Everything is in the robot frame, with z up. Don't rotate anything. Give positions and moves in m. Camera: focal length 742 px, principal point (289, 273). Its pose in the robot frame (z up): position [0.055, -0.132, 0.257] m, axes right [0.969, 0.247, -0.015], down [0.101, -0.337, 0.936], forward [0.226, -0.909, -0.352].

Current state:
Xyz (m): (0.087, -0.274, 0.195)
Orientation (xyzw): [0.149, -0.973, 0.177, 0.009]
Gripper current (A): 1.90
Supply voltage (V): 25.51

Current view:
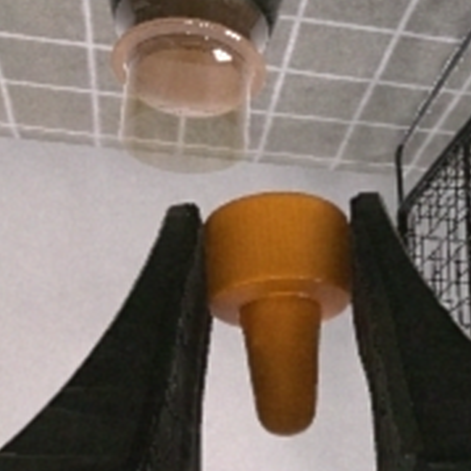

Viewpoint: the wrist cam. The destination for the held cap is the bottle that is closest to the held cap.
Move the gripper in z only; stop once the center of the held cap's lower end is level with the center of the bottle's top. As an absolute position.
(0.087, -0.274, 0.170)
